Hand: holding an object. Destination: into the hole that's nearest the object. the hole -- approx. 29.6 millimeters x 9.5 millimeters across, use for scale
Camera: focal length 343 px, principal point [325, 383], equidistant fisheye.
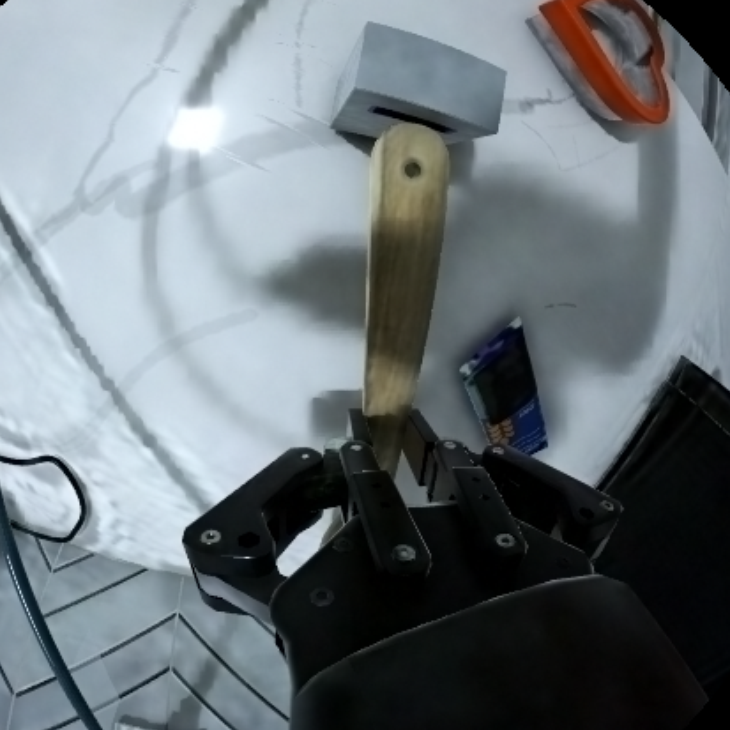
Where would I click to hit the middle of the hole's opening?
[412, 119]
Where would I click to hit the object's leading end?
[411, 124]
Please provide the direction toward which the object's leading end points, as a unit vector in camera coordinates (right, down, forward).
[0.02, -0.85, -0.52]
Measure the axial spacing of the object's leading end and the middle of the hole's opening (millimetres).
2.5 mm
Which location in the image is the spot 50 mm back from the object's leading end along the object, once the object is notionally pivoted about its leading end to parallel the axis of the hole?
[387, 249]
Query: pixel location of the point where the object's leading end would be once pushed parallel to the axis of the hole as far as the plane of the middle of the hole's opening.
[412, 118]
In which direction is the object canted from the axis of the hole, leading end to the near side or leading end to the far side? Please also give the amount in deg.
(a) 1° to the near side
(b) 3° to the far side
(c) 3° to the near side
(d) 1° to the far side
c
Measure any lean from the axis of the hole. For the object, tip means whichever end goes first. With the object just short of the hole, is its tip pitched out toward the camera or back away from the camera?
Out toward the camera
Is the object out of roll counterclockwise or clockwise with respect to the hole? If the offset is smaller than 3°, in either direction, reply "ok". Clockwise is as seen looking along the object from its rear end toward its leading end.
counterclockwise
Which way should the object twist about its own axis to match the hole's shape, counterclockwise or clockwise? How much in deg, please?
clockwise, 5°
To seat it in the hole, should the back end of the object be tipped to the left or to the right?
left
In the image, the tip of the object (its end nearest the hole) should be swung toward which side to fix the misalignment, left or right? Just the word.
right
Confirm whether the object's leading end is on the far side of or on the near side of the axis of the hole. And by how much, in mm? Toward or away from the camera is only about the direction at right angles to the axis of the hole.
Unclear from this view: somewhere between 7.0 mm to the near side and 4.0 mm to the far side. A closer look or another angle would help.
